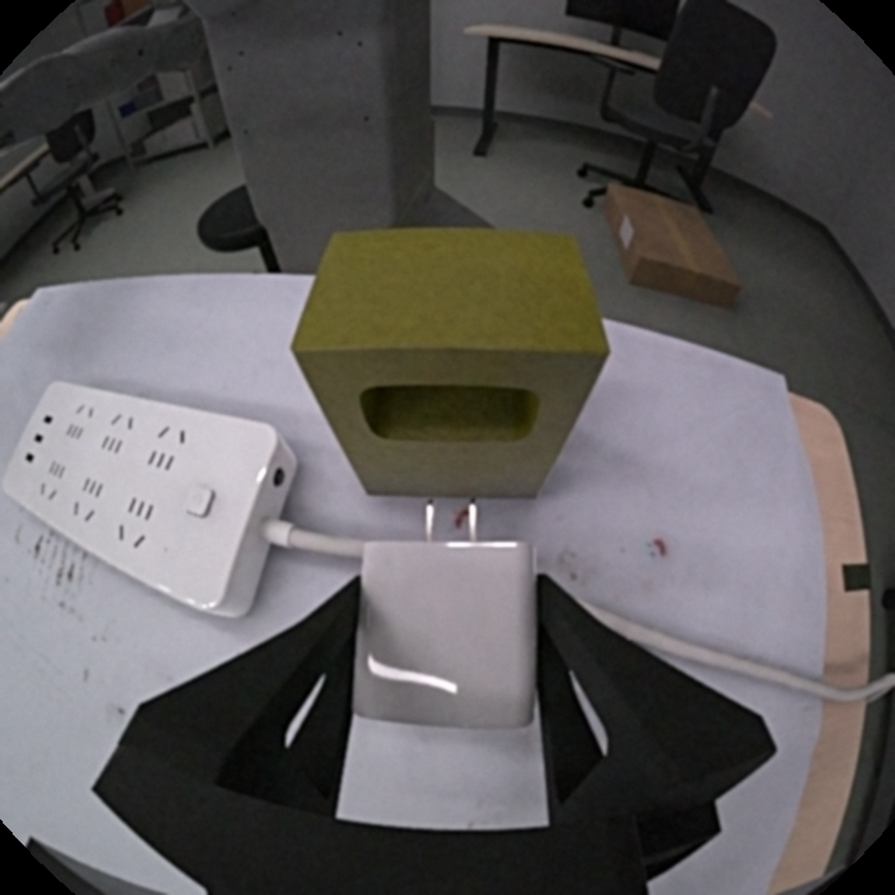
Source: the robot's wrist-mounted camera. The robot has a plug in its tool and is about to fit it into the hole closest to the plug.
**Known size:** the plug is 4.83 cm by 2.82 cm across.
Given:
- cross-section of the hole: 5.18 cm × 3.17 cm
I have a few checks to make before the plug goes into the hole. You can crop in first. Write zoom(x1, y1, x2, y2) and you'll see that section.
zoom(110, 240, 620, 750)
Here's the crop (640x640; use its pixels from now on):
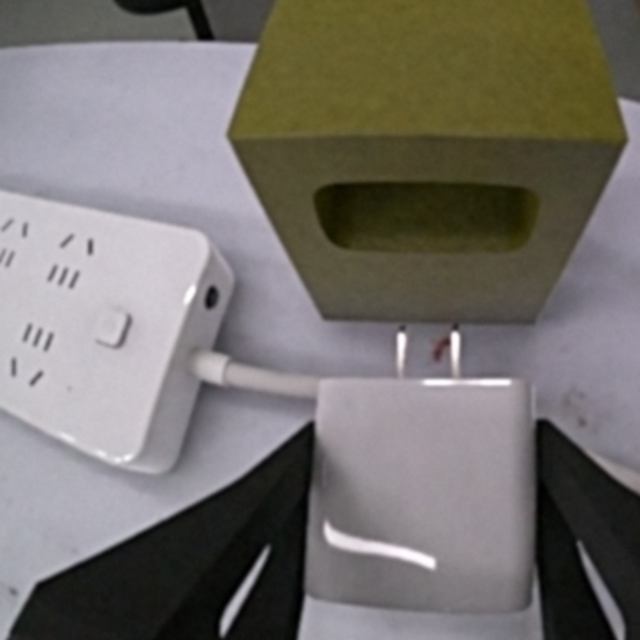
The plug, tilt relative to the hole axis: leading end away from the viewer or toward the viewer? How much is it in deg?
1° toward
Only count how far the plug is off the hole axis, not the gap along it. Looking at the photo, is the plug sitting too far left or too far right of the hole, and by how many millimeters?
Too far right, 1.7 mm
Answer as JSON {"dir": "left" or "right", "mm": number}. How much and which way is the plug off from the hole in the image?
{"dir": "right", "mm": 1.7}
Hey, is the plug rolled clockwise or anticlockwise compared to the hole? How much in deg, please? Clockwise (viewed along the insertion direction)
8° anticlockwise
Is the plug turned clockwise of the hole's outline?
No.
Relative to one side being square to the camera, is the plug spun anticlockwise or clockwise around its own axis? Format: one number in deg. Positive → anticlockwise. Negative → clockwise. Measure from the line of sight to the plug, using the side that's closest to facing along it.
9
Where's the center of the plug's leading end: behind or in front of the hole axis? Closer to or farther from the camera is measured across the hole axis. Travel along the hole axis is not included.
Behind
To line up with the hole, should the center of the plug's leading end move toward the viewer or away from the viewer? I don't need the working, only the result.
Toward
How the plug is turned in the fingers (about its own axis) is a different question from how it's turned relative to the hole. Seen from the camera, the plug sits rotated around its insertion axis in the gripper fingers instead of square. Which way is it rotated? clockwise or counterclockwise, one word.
counterclockwise
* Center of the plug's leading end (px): x=430, y=326
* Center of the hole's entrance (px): x=426, y=221
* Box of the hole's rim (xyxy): [313, 181, 539, 253]
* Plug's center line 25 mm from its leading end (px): x=427, y=429
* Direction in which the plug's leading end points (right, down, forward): [0.03, -0.90, 0.44]
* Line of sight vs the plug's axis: 71°
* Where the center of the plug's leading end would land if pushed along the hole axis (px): x=432, y=250
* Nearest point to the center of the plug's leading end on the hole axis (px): x=423, y=304
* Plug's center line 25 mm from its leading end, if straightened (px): x=427, y=429
